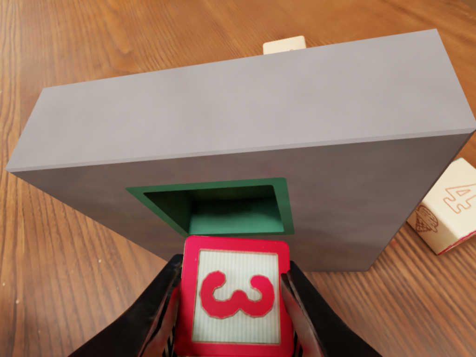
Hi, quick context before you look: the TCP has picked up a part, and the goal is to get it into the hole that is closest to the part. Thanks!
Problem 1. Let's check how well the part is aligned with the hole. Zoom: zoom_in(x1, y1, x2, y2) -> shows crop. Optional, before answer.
zoom_in(120, 110, 360, 350)
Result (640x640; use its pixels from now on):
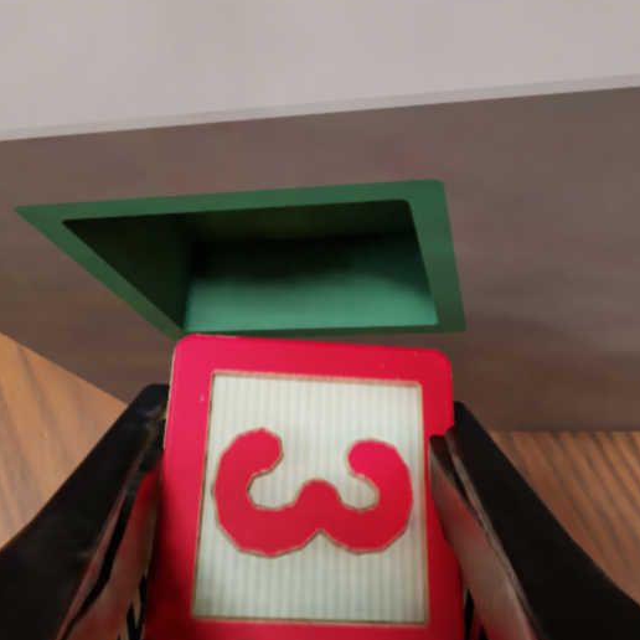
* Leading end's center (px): (301, 374)
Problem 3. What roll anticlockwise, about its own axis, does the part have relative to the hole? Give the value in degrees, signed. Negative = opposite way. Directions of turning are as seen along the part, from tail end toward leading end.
-19
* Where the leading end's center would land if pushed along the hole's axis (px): (304, 312)
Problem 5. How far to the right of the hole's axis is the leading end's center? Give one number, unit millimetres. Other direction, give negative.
+4
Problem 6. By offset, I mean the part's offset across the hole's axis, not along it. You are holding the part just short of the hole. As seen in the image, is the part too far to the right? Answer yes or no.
Yes
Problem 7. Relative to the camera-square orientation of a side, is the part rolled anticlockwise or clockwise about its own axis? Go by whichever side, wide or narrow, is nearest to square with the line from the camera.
Clockwise
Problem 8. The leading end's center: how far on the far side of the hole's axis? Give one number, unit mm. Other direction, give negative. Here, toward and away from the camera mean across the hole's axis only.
+11
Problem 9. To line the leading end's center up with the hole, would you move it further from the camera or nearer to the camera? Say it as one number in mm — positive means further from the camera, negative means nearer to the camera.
-11
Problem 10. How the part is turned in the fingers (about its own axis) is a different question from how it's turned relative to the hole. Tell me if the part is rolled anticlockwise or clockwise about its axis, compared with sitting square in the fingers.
Clockwise
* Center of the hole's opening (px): (273, 279)
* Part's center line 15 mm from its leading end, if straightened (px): (294, 504)
